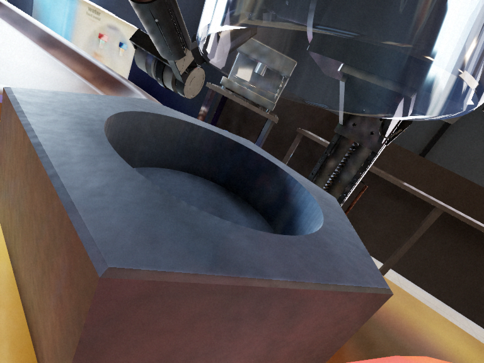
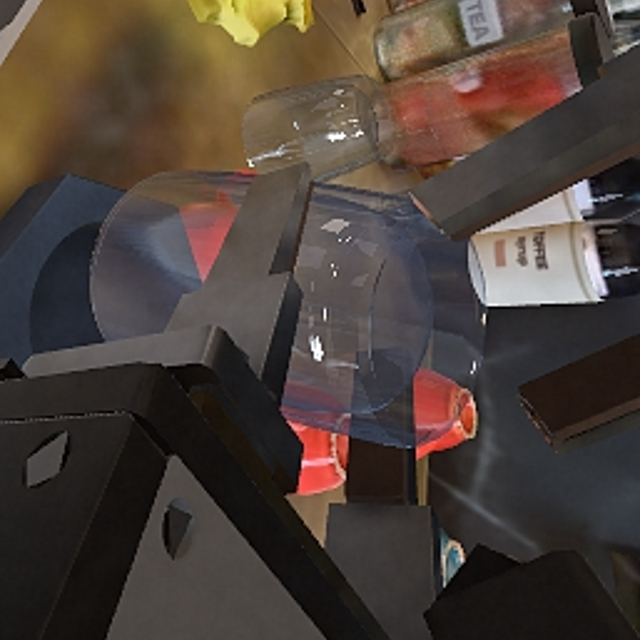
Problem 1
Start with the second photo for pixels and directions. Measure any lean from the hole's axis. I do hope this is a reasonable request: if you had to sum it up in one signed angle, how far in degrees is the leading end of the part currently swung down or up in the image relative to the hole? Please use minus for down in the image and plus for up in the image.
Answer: +11°
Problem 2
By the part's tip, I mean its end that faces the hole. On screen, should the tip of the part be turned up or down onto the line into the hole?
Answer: down
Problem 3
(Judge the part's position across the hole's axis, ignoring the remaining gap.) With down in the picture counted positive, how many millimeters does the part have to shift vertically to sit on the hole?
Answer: 15.7 mm
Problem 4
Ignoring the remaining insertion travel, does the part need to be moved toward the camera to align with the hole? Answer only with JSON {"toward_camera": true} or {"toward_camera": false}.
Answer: {"toward_camera": true}
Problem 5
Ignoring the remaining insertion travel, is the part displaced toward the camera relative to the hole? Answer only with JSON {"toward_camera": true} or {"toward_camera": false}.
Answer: {"toward_camera": false}
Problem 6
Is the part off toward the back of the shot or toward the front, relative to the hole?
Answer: Toward the back
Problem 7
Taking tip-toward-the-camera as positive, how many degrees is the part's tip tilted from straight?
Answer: -8 degrees
